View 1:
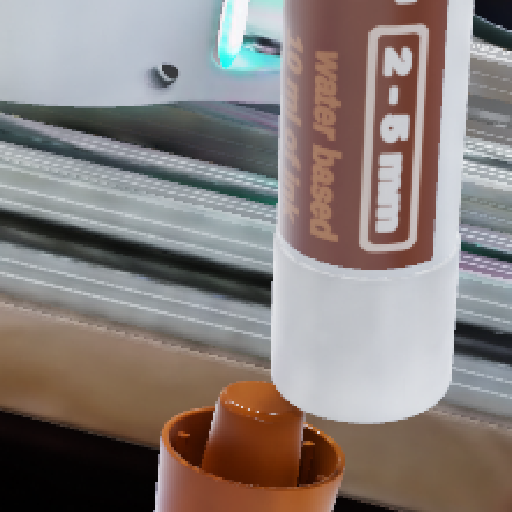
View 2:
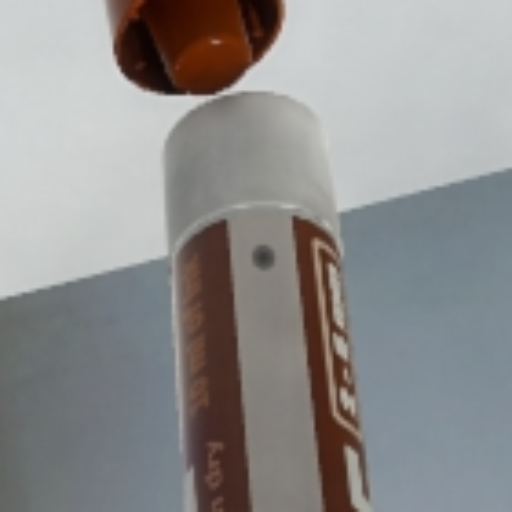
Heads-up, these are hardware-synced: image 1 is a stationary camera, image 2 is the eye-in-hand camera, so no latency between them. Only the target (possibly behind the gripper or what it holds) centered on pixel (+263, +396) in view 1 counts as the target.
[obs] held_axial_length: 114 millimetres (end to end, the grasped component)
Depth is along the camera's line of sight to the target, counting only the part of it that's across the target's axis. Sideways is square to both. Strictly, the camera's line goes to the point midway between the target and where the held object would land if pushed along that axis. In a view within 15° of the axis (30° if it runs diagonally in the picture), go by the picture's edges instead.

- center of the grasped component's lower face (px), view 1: (361, 375)
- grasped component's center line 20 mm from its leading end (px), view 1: (369, 198)
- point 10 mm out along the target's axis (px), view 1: (280, 305)
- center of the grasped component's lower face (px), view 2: (244, 151)
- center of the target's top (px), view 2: (212, 70)
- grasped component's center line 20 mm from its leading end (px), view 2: (257, 291)
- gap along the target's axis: 4 mm
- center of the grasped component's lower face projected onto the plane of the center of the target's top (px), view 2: (234, 121)
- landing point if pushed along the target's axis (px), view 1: (353, 414)
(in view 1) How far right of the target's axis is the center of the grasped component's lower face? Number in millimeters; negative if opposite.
9
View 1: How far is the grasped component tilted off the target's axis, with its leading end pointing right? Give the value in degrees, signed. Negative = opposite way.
7
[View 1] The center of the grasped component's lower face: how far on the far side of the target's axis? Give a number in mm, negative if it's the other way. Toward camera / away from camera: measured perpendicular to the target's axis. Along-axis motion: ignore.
0
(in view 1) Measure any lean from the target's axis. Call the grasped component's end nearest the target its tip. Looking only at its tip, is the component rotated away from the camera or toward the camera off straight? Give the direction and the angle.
Away from the camera, 9°
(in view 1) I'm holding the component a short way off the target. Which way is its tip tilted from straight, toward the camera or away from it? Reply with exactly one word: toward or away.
away
